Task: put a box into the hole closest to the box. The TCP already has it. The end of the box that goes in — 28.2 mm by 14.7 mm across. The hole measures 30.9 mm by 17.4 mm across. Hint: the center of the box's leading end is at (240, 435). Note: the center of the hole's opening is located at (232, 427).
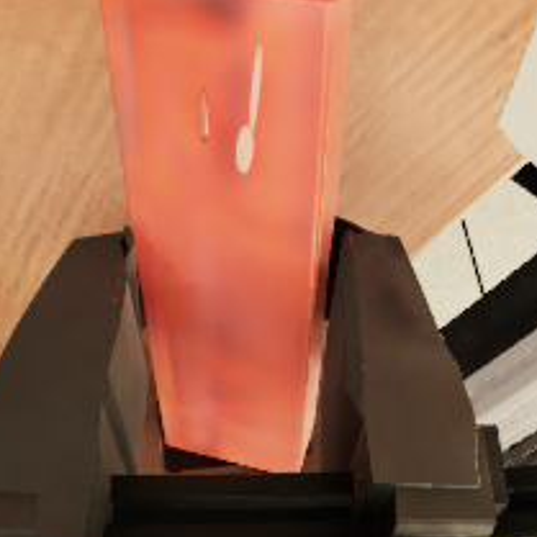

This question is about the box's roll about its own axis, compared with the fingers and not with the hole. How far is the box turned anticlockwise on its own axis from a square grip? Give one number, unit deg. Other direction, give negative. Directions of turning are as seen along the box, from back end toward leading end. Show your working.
Across its leading end, its midline runs from (176, 419) to (306, 452)
Square in the fingers, that would run from (172, 435) to (307, 434)
So it's rolled about 18° clockwise
Final answer: -18
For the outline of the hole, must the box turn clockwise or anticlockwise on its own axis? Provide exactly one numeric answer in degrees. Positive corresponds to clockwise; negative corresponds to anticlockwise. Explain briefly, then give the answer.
Across its leading end, its midline runs from (176, 419) to (306, 452)
Matched to the hole, that would run from (172, 443) to (306, 427)
So it's rolled about 25° clockwise
Final answer: -25
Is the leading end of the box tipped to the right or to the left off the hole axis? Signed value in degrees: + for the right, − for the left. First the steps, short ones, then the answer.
Leading end at (240, 435)
50 mm back along its center line: (243, 246)
If it were straight, that would be at (245, 272)
The difference has a component of 2.5 px to the left
At about 6.79 px/mm, that's 2.5 / 6.79 = 0.4 mm
Its back end leans asin(0.4 / 50) = 0° that way
Final answer: 0
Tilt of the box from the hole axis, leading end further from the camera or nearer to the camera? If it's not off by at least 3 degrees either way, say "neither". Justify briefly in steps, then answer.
Leading end at (240, 435)
50 mm back along its center line: (243, 246)
If it were straight, that would be at (245, 272)
The difference has a component of 28.2 px further from the camera
At about 4.99 px/mm, that's 28.2 / 4.99 = 5.7 mm
Its back end leans asin(5.7 / 50) = 7° that way, so its leading end points nearer to the camera
Final answer: nearer
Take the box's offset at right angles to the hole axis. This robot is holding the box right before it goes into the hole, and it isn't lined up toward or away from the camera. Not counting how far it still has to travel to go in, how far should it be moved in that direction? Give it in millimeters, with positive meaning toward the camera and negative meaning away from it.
-2.7 mm
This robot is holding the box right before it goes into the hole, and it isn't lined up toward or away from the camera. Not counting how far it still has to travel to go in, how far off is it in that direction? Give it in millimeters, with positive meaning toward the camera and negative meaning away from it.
+2.7 mm
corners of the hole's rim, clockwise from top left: (155, 400), (297, 383), (313, 454), (163, 473)
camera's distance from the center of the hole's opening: 14.5 cm
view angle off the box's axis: 34 degrees
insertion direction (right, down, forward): [0.00, 0.51, 0.86]
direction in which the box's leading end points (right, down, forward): [0.01, 0.61, 0.80]
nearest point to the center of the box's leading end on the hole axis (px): (232, 423)
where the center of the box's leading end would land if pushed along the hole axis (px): (240, 438)
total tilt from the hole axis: 7 degrees
